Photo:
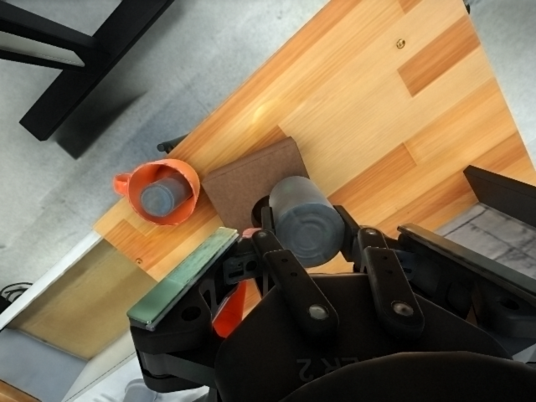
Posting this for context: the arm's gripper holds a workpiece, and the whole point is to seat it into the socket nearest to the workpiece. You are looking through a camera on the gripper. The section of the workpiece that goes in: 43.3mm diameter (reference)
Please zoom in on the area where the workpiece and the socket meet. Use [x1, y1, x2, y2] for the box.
[180, 100, 360, 280]
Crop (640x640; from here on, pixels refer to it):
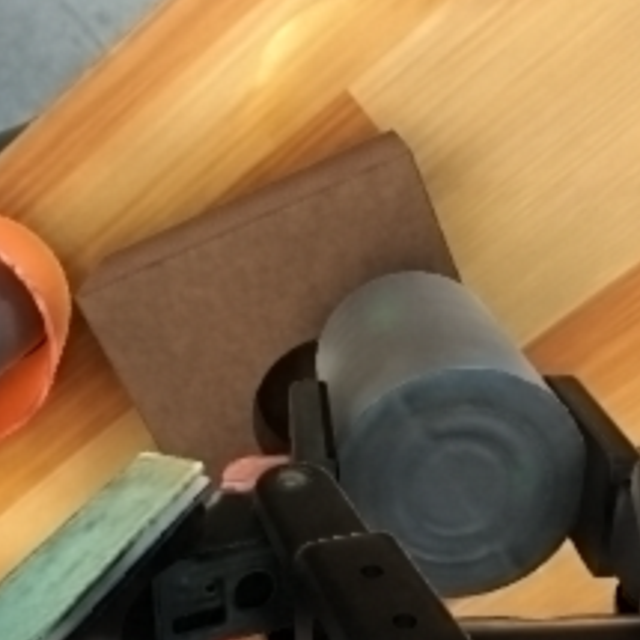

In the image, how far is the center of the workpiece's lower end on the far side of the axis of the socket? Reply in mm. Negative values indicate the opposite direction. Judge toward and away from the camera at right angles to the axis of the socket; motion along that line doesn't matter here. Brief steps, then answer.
Leading end at (408,361), socket at (340,417)
Gap along the axis ≈ 12.3 mm
Pushed straight in, it lands at (402,342)
Its miss has a component of 60.5 px to the near side
Scale that way ≈ 3.66 px/mm
Offset = 60.5 / 3.66 = 16.5 mm
Answer: -16.5

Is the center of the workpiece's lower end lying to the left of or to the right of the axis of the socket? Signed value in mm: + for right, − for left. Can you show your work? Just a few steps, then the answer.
Leading end at (408,361), socket at (340,417)
Gap along the axis ≈ 12.3 mm
Pushed straight in, it lands at (402,342)
Its miss has a component of 76.4 px right
Scale that way ≈ 3.99 px/mm
Offset = 76.4 / 3.99 = 19.1 mm
Answer: +19.1

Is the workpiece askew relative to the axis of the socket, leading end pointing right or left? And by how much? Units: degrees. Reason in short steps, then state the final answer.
Leading end at (408,361)
50 mm back along its center line: (447,458)
If it were straight, that would be at (443,463)
The difference has a component of 5.2 px right
At about 5.6 px/mm, that's 5.2 / 5.6 = 0.9 mm
Its back end leans asin(0.9 / 50) = 1° that way, so its leading end points left
Answer: 1 degree left

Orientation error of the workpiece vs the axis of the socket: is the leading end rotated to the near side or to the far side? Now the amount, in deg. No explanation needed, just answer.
1 degree to the far side

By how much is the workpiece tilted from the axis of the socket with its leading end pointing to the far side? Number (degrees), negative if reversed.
+1

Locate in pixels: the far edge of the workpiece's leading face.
(424,442)

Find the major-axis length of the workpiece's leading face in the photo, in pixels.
186

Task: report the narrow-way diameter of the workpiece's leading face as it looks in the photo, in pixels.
171

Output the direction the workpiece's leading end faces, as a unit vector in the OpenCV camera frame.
[-0.04, -0.35, 0.94]

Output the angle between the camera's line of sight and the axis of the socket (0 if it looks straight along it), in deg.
26

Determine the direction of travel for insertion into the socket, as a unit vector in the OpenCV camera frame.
[-0.02, -0.37, 0.93]

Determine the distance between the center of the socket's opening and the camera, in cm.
22.1 cm
